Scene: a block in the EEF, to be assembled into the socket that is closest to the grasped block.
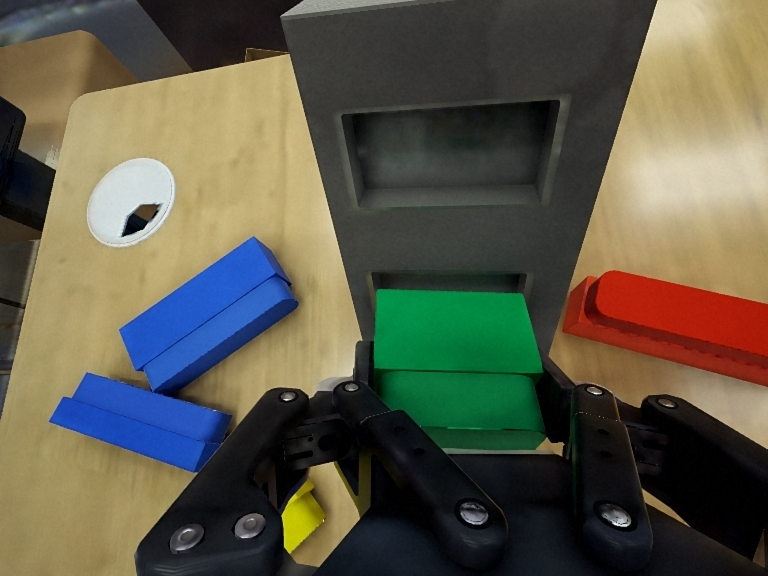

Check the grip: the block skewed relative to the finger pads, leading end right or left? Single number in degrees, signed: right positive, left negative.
1
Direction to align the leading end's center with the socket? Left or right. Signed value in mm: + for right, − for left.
0.4
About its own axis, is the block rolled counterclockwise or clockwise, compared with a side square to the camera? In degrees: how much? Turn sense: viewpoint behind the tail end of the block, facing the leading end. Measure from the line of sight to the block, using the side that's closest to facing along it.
11° clockwise
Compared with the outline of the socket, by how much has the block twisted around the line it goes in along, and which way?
Clockwise, 8°.
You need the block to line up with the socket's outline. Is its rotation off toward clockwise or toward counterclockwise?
It's off toward clockwise.
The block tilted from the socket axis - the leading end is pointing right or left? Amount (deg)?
6° left
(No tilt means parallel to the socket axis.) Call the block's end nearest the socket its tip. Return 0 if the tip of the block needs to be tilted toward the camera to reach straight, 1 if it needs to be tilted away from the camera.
1
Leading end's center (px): (445, 312)
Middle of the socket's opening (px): (446, 300)
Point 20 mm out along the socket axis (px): (445, 334)
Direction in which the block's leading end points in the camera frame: [0.02, -0.76, 0.64]
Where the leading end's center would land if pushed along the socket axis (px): (445, 301)
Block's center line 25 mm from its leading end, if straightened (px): (443, 358)
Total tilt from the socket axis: 8°
